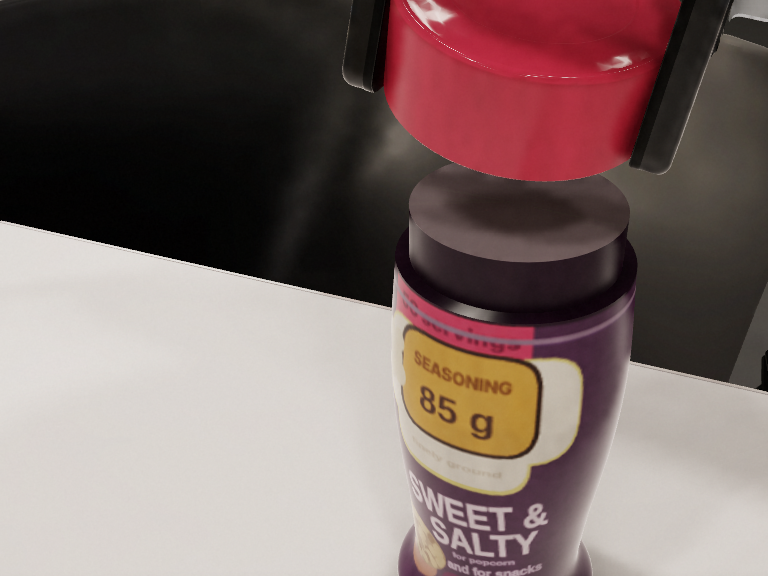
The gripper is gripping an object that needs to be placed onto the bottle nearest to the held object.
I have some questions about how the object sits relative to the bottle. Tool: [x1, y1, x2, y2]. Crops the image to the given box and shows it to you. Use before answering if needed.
[320, 0, 700, 380]
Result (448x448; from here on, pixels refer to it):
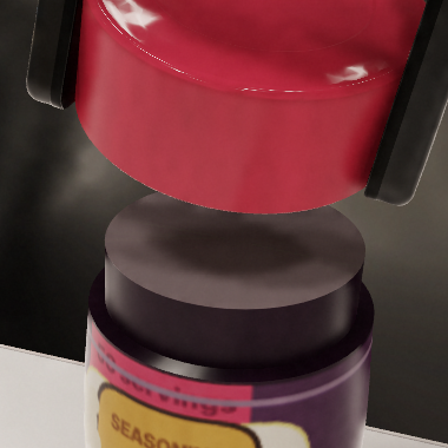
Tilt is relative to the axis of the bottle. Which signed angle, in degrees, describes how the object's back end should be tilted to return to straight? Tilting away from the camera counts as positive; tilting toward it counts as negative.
+12°
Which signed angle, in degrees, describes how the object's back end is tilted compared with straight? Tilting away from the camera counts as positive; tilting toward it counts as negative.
-12°
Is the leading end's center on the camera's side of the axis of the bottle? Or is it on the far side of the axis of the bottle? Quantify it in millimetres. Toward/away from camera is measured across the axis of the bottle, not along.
far side, 2.9 mm
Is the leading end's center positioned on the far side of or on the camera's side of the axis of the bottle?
far side
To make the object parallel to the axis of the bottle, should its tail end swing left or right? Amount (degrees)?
left, 7°
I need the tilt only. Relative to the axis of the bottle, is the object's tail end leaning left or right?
right
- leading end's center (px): (234, 109)
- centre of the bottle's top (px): (233, 239)
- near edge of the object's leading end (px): (222, 212)
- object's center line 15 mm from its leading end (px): (252, 24)
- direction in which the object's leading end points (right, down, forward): [-0.07, 0.68, 0.73]
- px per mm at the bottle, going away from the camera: 3.0
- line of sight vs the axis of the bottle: 61°
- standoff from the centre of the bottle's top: 21.2 mm
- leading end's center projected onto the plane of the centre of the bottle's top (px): (227, 230)
